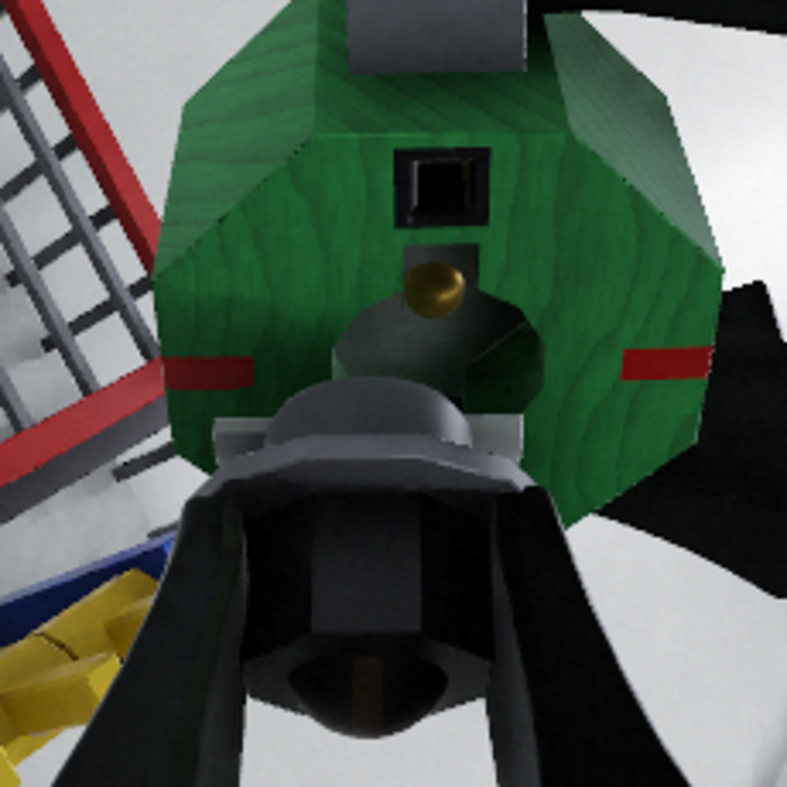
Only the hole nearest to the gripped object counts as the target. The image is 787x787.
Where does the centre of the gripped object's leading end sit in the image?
(368, 424)
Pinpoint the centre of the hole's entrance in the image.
(439, 368)
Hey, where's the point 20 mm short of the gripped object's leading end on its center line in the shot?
(368, 579)
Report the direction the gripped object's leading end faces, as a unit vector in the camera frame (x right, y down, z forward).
[0.03, -0.76, 0.65]
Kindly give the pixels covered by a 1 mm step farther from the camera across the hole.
6.3
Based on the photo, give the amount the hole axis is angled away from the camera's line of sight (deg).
42
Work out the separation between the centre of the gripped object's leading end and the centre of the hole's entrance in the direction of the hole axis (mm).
7.0
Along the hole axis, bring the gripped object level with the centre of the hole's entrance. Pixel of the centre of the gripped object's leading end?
(367, 383)
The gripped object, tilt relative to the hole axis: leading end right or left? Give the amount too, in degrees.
1° right
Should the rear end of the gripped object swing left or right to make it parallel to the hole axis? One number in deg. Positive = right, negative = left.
+1
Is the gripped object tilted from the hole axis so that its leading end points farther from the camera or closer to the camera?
closer
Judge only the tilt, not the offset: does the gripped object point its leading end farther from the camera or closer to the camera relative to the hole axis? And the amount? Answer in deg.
15° closer
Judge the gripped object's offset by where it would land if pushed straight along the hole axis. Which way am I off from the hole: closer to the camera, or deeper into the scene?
Deeper into the scene.
